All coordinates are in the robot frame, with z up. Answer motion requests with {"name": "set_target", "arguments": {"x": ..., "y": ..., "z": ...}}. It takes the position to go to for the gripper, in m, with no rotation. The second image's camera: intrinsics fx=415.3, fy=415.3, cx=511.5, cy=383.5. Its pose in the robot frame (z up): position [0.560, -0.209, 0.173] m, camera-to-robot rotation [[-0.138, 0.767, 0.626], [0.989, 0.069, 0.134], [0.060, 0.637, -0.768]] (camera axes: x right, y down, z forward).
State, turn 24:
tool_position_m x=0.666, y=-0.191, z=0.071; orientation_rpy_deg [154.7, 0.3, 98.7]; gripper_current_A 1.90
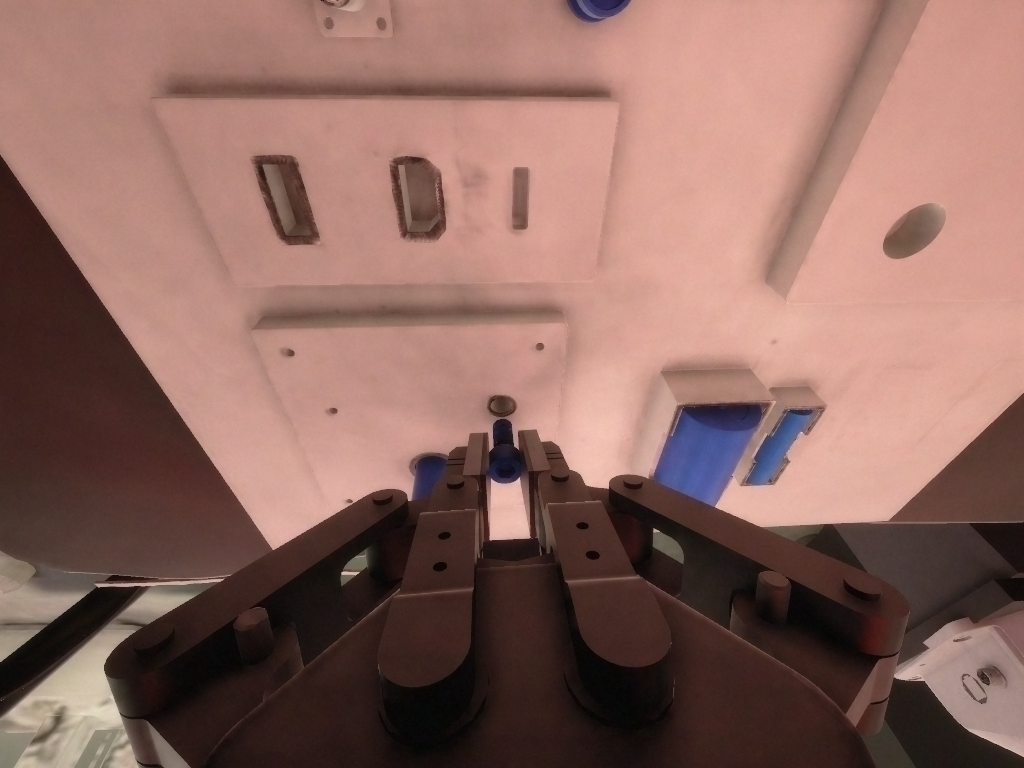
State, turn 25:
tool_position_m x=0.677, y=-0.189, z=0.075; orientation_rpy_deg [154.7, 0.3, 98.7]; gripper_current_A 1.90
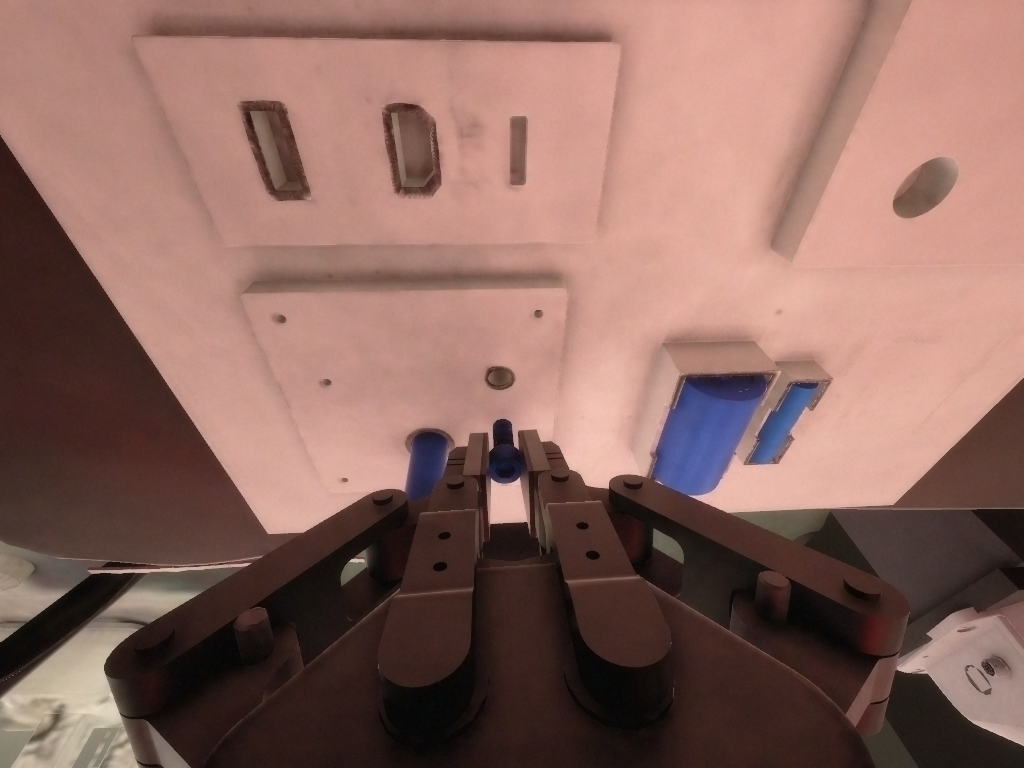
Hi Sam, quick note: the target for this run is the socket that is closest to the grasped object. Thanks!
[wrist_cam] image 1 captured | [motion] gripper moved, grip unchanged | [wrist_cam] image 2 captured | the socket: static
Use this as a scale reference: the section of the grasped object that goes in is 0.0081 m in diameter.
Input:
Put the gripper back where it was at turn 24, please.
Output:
{"name": "set_target", "arguments": {"x": 0.666, "y": -0.191, "z": 0.071}}

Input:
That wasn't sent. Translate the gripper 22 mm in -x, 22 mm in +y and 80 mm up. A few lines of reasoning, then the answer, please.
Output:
Now at x=0.677, y=-0.189, z=0.075
Move by x=-0.022, y=0.022, z=0.080
x: 0.677 - 0.022 = 0.655
y: -0.189 + 0.022 = -0.167
z: 0.075 + 0.080 = 0.155
Final answer: {"name": "set_target", "arguments": {"x": 0.655, "y": -0.167, "z": 0.155}}

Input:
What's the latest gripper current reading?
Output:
1.90 A
